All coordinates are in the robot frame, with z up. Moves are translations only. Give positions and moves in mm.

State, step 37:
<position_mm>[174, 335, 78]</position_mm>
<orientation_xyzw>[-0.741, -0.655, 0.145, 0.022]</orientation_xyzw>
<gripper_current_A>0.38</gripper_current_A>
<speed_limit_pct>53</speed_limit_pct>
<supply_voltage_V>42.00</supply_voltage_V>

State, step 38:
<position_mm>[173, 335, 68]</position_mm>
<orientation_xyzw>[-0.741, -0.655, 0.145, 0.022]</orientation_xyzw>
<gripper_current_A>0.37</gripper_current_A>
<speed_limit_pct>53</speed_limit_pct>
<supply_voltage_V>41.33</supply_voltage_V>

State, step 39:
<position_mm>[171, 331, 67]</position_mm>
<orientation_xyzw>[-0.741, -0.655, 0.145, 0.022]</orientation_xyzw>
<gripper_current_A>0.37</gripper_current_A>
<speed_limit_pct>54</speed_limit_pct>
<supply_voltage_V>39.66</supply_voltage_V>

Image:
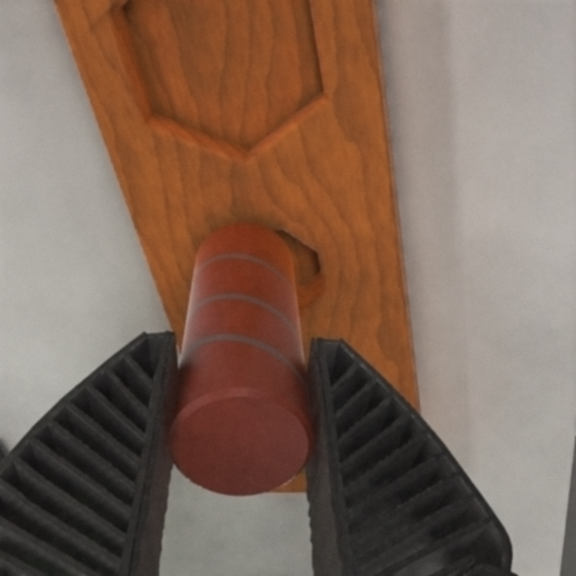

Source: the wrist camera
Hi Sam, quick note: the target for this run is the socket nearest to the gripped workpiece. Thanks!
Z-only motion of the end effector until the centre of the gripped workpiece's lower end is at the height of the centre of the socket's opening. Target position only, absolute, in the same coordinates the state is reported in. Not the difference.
[171, 331, 63]
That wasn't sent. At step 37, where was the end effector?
[174, 335, 78]
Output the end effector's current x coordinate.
171 mm
